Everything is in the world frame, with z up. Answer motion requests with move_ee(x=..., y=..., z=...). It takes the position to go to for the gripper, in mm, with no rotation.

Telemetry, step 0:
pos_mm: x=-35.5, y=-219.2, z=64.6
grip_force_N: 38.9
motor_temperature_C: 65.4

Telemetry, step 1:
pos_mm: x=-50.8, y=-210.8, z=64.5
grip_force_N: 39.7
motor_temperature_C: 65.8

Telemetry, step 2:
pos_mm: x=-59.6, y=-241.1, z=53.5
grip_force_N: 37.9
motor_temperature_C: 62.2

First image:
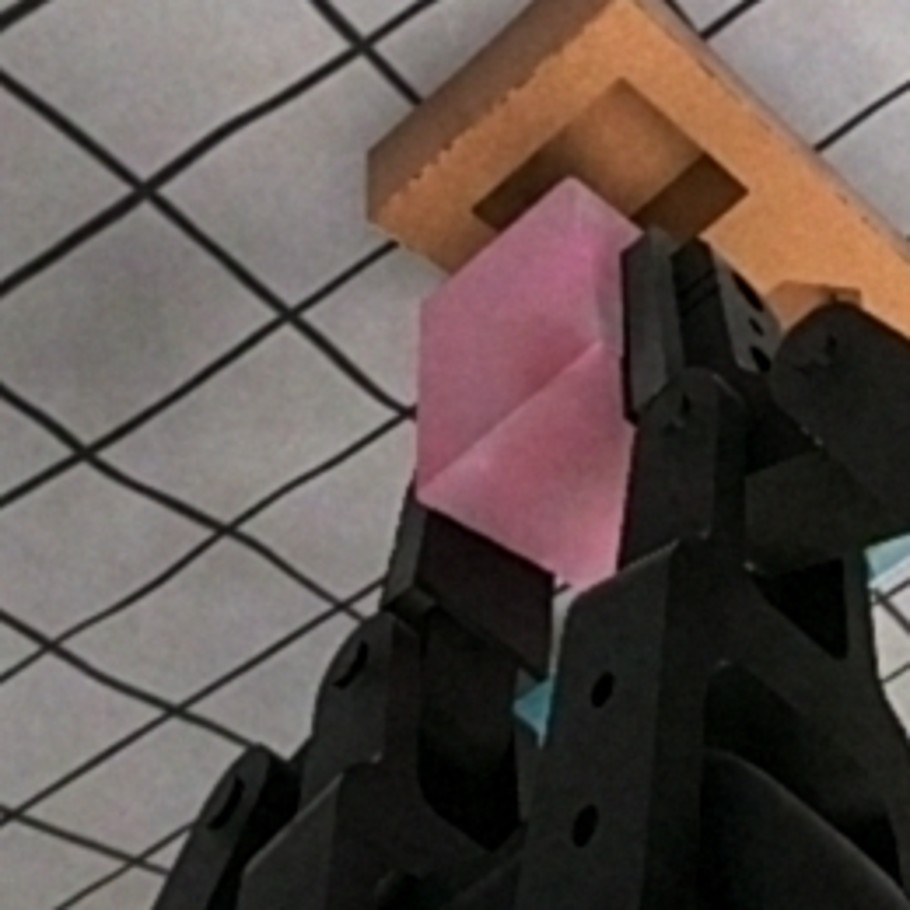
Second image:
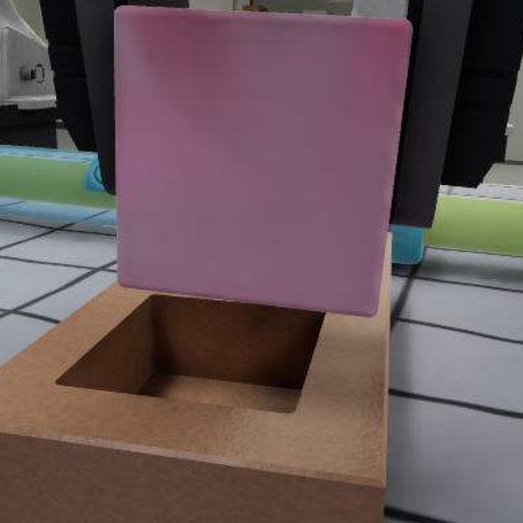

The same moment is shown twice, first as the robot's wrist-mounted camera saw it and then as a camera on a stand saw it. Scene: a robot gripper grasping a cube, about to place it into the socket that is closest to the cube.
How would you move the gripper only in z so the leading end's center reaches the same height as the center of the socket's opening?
move_ee(x=-59.6, y=-241.1, z=36.4)
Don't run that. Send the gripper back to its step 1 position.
move_ee(x=-50.8, y=-210.8, z=64.5)
